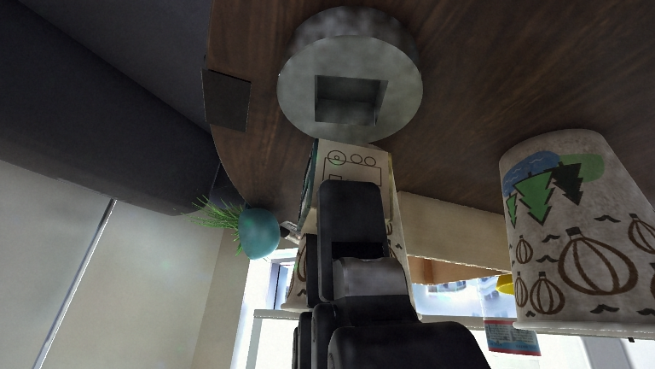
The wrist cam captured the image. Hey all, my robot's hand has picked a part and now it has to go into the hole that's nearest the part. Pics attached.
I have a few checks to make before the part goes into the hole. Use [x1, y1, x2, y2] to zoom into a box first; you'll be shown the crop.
[240, 50, 450, 260]
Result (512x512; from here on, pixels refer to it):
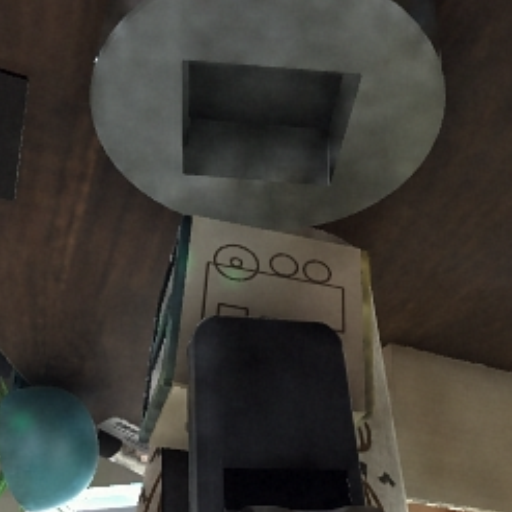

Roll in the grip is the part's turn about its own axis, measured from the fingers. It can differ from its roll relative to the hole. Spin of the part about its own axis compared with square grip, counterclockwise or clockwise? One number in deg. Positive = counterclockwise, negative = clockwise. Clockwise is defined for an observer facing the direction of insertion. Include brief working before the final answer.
Across its leading end, its midline runs from [168, 260] to [336, 292]
Square in the fingers, that would run from [168, 261] to [336, 292]
So it's rolled about 0°
Final answer: 0

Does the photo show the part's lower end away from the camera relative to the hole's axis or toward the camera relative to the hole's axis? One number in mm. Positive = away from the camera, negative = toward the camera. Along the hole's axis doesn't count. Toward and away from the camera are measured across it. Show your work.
Leading end at [254, 276], hole at [263, 129]
Gap along the axis ≈ 38.4 mm
Pushed straight in, it lands at [262, 117]
Its miss has a component of 12.0 px toward the camera
Scale that way ≈ 3.56 px/mm
Offset = 12.0 / 3.56 = 3.4 mm
Final answer: -3.4

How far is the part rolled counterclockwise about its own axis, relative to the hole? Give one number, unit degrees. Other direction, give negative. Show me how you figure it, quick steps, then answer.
Across its leading end, its midline runs from [168, 260] to [336, 292]
Matched to the hole, that would run from [167, 269] to [341, 284]
So it's rolled about 10° clockwise
Final answer: -10

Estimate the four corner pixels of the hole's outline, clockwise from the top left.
[181, 59], [362, 74], [329, 186], [182, 174]

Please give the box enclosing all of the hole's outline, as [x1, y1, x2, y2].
[181, 59, 362, 186]

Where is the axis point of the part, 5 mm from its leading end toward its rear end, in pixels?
[252, 300]

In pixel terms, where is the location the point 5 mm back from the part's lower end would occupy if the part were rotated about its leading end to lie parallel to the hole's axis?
[253, 301]
